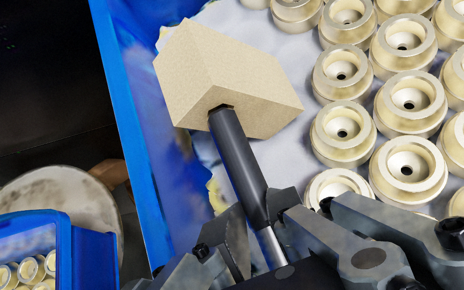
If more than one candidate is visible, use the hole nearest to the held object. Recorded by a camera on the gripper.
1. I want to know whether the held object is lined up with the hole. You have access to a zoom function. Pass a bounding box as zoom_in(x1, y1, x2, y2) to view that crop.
zoom_in(150, 90, 290, 230)
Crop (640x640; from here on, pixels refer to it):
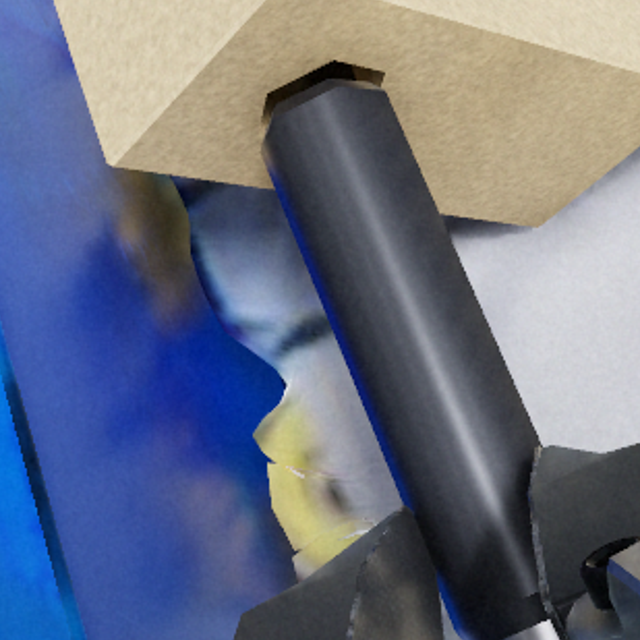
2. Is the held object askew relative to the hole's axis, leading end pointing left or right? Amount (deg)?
left, 1°
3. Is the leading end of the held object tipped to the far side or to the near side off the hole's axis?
near side
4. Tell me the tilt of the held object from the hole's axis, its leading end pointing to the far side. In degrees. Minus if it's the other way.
-8
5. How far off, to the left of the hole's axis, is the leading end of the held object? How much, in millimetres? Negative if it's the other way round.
0.7
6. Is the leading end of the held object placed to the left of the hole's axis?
yes
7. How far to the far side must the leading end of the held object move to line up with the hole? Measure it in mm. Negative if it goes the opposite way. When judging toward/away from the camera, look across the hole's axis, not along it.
1.9
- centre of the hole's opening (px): (321, 104)
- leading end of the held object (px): (316, 107)
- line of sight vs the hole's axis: 59°
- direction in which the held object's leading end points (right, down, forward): [-0.37, -0.88, 0.30]
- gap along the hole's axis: 1.2 mm
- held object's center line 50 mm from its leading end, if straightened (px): (469, 479)
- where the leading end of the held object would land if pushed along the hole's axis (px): (312, 99)
